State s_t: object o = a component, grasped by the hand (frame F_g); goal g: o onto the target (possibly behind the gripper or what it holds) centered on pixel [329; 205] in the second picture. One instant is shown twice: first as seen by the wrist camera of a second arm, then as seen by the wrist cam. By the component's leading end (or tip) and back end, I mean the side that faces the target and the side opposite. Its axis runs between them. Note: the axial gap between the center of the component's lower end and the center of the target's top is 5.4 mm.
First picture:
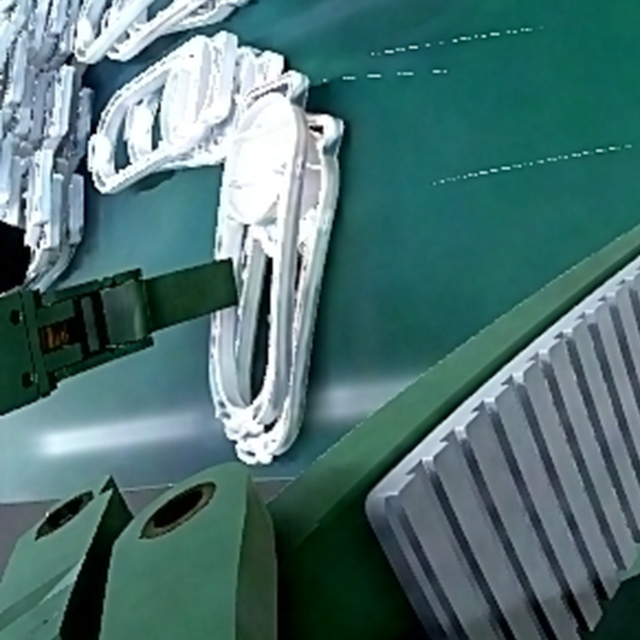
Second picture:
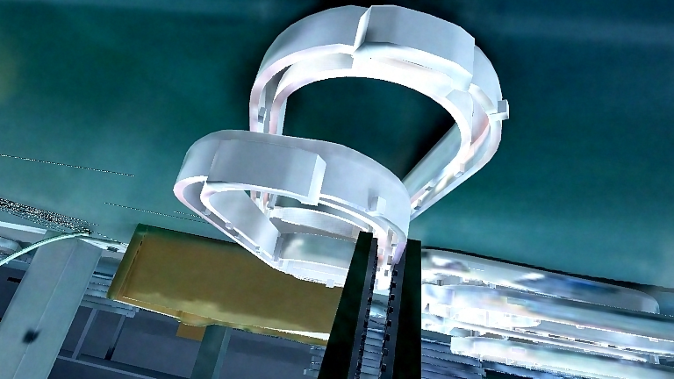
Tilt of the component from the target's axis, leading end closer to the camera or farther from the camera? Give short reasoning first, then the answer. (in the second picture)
If it were straight, the component would be seen about 72° from end-on
It's seen about 76° from end-on
Its back end leans 76 - 72 = 4° farther from the camera, so its leading end points closer to the camera
Answer: Closer

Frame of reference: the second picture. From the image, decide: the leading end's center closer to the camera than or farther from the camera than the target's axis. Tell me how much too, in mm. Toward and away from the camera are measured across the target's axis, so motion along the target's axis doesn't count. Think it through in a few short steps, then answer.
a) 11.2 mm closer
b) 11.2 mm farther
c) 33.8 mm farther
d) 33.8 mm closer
The second picture: leading end at [322, 226], target at [329, 205]
The first picture: leading end at [265, 258], target at [269, 282]
Let g be the gap along the axis, d the offset away from the second picture's camera, and s the offset to the right in the second picture
s ≈ -0.9 mm
In the second picture it looks 9.0 mm out along the axis: 0.93 g + 0.36 d = 9.0
In the first picture it looks -11.2 mm across the axis (down is positive): -1.0 d = -11.2
Solving: g = 5.3 mm, d = 11.2 mm
Answer: b

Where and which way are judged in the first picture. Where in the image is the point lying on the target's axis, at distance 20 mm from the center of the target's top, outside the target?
[240, 280]

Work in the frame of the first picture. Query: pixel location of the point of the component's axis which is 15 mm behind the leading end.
[244, 254]

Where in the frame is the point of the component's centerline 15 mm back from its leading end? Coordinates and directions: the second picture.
[315, 262]

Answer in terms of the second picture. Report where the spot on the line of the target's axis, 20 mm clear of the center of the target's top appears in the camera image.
[319, 254]

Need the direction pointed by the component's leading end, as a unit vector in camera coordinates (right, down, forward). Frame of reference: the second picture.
[0.19, -0.92, 0.34]

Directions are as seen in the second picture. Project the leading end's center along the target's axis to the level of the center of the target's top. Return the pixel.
[325, 214]

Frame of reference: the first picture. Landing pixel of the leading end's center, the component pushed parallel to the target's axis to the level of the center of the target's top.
[273, 259]

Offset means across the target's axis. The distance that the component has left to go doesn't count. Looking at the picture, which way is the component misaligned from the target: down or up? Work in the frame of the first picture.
Up

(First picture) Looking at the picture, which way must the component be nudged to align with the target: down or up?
Down
